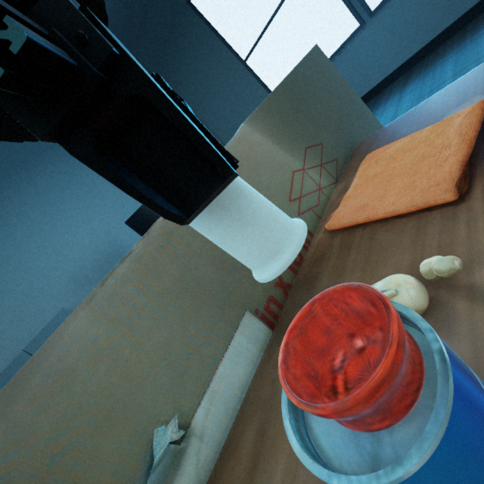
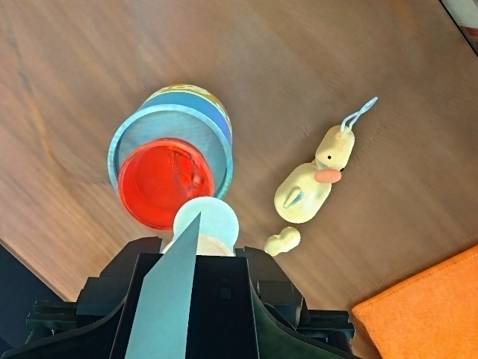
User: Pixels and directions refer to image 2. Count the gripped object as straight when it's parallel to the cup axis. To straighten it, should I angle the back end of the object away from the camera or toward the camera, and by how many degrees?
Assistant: Away from the camera, 4 degrees

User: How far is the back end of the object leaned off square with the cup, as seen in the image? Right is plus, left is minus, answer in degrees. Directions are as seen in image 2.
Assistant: -2°

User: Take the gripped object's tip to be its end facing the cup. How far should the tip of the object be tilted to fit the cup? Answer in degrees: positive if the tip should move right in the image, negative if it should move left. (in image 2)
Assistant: -2°

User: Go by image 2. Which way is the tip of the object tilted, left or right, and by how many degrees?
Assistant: Right, 2 degrees

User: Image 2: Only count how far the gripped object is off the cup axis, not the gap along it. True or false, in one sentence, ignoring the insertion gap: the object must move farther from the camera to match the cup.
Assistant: False, it must not move farther from the camera.

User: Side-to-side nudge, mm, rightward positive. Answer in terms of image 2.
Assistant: -22.8 mm

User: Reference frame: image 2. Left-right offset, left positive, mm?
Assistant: -22.8 mm

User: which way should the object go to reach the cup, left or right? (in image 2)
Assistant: left
